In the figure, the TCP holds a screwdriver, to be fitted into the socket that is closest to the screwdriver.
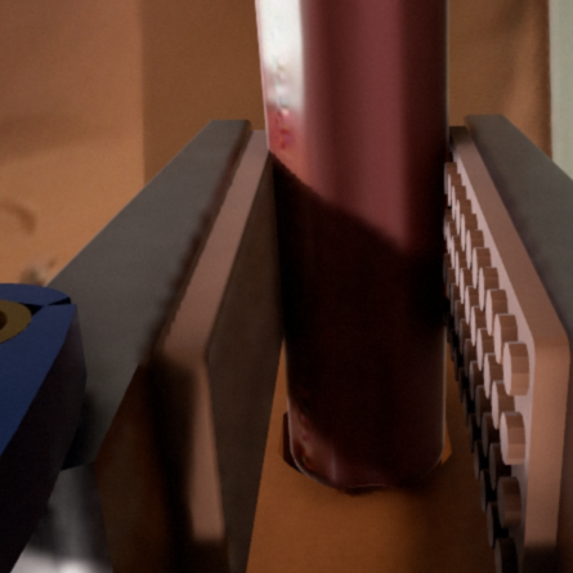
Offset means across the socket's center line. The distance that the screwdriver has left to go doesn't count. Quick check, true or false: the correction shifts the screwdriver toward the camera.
False

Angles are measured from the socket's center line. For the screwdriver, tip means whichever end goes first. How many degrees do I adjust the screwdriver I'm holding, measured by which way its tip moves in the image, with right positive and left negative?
-4°
